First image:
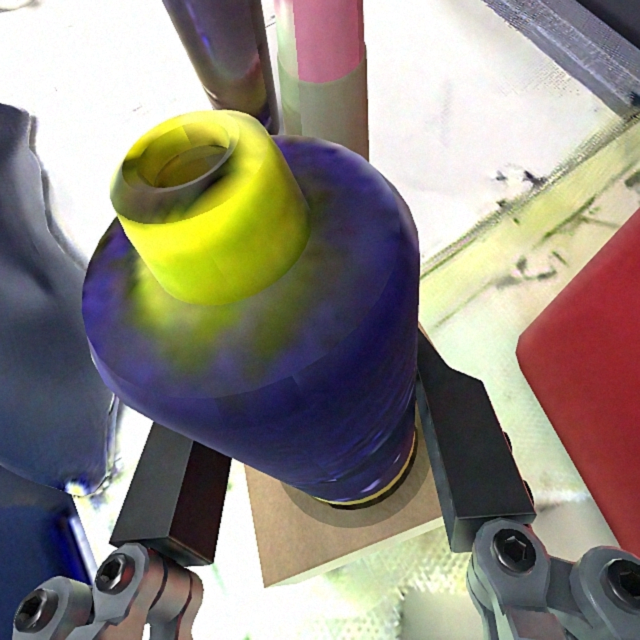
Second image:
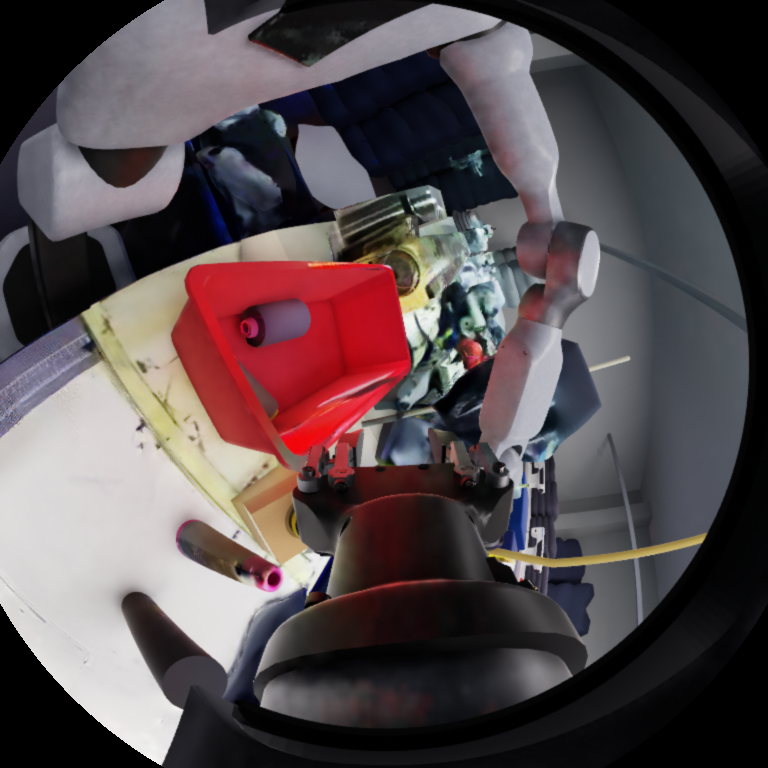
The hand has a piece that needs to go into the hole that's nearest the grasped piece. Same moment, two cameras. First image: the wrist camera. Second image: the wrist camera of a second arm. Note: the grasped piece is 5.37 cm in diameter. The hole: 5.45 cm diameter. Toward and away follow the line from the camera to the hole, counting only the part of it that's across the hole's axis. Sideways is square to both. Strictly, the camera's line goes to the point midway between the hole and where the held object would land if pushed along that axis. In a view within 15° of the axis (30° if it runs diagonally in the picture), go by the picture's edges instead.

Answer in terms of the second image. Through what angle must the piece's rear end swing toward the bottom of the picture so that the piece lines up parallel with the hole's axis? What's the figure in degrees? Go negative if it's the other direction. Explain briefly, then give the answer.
Leading end at (309, 520)
10 mm back along its center line: (313, 522)
If it were straight, that would be at (313, 523)
The difference has a component of 0.9 px toward the top of the picture
At about 0.75 px/mm, that's 0.9 / 0.75 = 1.2 mm
Its rear end leans asin(1.2 / 10) = 7° that way, so its leading end points toward the bottom of the picture
So: 7
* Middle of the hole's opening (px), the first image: (348, 434)
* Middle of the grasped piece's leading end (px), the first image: (343, 427)
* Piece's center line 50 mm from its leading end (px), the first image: (319, 384)
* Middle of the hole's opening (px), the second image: (307, 517)
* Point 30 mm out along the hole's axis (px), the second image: (318, 527)
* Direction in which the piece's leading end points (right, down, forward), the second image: [-0.73, 0.04, 0.68]
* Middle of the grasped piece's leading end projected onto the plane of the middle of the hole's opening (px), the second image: (306, 517)
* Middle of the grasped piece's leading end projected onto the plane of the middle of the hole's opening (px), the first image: (347, 432)

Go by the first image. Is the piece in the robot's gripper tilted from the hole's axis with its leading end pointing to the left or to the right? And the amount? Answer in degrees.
Left, 6°

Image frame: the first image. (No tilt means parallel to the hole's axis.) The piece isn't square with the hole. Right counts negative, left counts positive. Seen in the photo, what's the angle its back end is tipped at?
-6°
